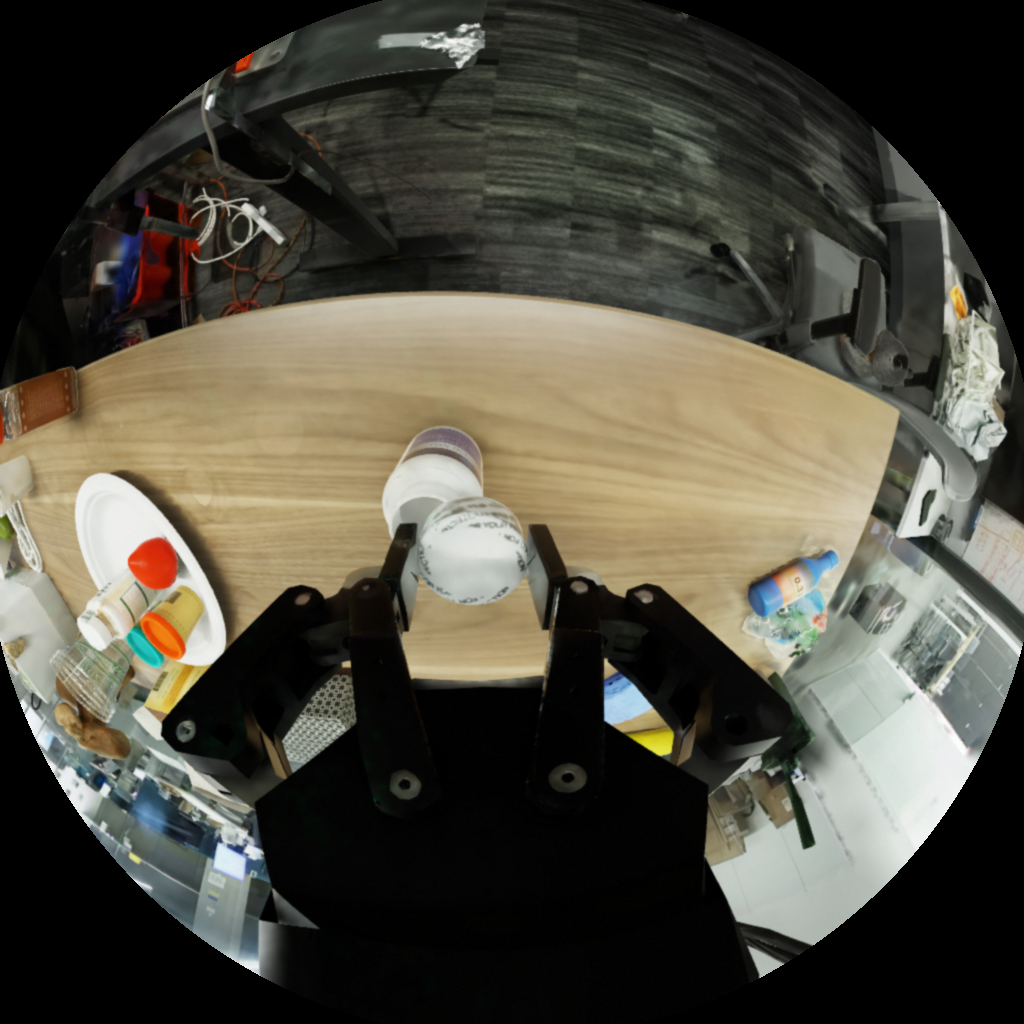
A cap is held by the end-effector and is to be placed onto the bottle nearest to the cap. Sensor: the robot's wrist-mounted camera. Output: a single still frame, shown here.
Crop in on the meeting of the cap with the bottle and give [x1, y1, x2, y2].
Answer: [310, 410, 600, 700]
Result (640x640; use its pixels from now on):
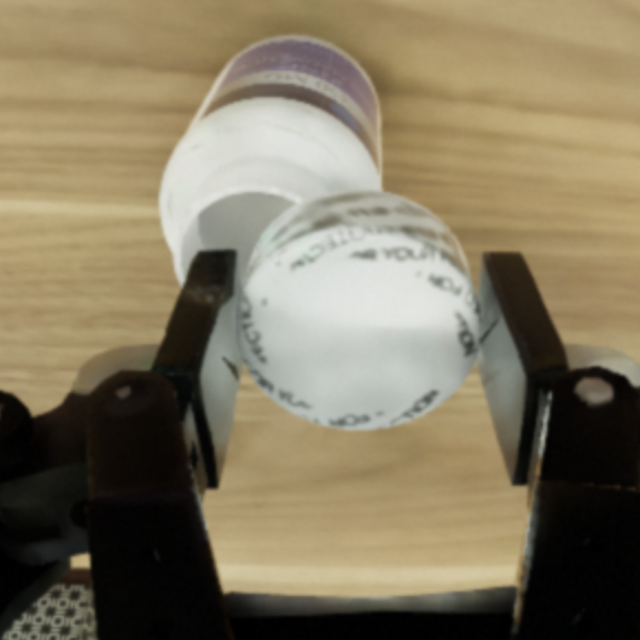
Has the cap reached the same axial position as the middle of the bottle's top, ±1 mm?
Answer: No
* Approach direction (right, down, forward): [-0.09, -0.45, 0.89]
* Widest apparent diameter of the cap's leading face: 219 px
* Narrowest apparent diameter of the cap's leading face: 187 px
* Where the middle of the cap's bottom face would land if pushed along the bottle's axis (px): [358, 277]
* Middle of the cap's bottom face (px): [358, 285]
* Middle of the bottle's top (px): [258, 264]
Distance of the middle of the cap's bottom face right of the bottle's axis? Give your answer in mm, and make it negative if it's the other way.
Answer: +18
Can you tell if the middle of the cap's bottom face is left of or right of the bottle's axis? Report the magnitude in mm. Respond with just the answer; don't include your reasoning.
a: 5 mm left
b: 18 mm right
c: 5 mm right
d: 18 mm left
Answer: b
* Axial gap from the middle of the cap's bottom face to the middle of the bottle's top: 3 mm
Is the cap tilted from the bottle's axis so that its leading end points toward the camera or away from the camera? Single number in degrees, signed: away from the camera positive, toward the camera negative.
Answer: 0
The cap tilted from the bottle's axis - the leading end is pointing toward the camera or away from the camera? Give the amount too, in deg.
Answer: 0 degrees
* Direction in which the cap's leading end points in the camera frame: [-0.10, -0.45, 0.89]
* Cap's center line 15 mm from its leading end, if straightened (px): [358, 333]
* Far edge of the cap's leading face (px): [345, 373]
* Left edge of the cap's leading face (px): [248, 272]
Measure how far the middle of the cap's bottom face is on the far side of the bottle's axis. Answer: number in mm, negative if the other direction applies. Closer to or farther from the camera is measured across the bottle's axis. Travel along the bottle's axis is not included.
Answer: 0
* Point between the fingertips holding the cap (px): [357, 291]
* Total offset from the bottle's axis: 18 mm
